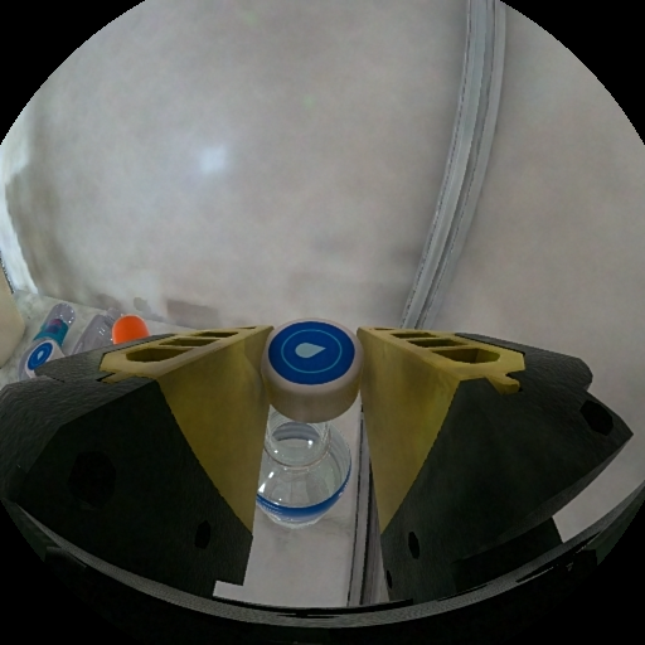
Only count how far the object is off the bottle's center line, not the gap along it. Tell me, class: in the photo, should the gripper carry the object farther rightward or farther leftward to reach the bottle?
It should carry it farther leftward.
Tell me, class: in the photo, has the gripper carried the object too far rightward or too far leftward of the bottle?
It has carried it too far rightward.
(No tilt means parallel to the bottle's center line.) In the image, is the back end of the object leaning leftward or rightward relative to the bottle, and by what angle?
Leftward, 4.2°
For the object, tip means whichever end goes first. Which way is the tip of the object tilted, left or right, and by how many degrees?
Right, 4.2 degrees
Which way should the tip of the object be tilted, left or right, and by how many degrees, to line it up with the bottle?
Left, 4.2 degrees
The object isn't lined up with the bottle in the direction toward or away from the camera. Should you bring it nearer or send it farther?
Nearer
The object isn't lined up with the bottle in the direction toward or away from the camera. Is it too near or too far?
Too far
